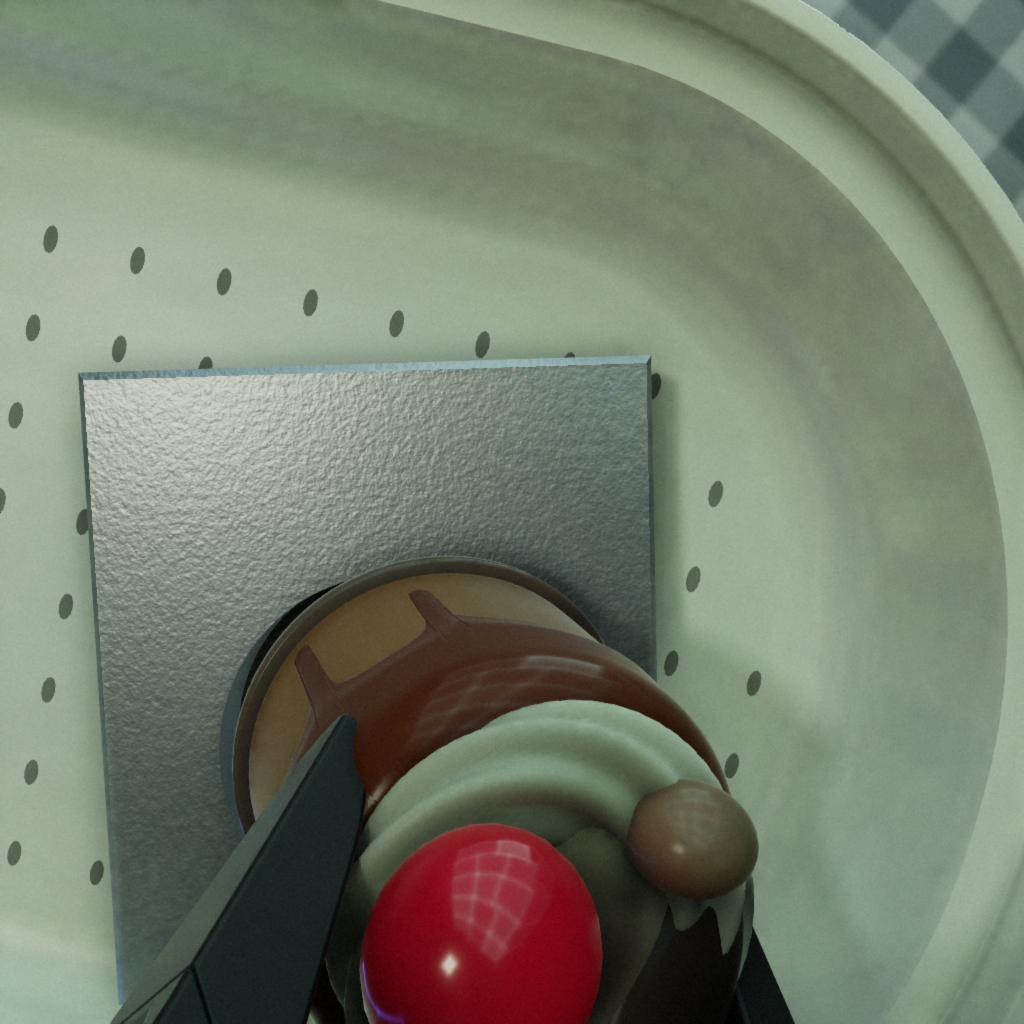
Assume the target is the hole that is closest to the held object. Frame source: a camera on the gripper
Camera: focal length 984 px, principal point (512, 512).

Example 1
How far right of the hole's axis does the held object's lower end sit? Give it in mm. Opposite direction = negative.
5

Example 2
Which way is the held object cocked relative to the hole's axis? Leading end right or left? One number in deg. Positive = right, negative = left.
-18

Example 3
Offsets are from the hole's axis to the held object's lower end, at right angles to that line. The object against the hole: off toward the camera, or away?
toward the camera

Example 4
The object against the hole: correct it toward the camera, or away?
away

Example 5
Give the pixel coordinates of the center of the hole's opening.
(404, 756)

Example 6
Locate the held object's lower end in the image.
(437, 747)

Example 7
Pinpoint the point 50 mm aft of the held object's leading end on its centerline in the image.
(545, 908)

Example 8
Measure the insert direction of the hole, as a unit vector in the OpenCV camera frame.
[0.01, -0.08, 1.00]

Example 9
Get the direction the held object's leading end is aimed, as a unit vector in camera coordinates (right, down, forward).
[-0.31, -0.13, 0.94]

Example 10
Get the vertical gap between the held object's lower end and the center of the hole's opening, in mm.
14 mm

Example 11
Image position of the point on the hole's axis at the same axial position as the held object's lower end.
(393, 785)

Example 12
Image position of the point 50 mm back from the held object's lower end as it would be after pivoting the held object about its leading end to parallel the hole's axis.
(397, 897)

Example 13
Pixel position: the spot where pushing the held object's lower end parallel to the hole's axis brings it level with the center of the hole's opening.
(444, 721)

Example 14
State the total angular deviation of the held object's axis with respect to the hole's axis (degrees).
19°
